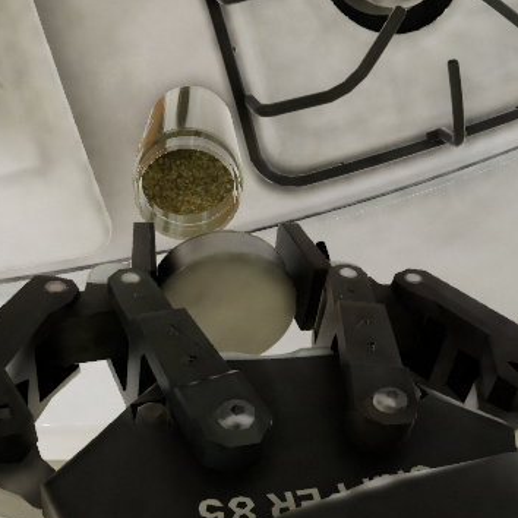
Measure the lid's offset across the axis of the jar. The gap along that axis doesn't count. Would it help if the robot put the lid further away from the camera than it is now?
No
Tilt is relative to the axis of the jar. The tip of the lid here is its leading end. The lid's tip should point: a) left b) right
b
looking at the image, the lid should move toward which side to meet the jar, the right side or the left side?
the left side
